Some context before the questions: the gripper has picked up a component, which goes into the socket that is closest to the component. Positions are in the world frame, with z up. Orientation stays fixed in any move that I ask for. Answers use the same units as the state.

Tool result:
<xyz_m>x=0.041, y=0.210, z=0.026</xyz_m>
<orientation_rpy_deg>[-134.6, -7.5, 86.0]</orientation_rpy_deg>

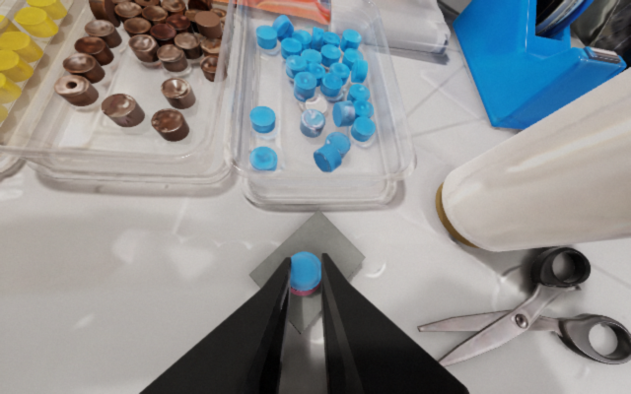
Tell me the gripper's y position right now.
0.210

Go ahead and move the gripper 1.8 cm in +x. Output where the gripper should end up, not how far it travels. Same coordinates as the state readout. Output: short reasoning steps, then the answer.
Now at x=0.041, y=0.210, z=0.026
Move by x=0.018, y=0.000, z=0.000
x: 0.041 + 0.018 = 0.059
y: 0.210 + 0.000 = 0.210
z: 0.026 + 0.000 = 0.026
Final answer: x=0.059, y=0.210, z=0.026
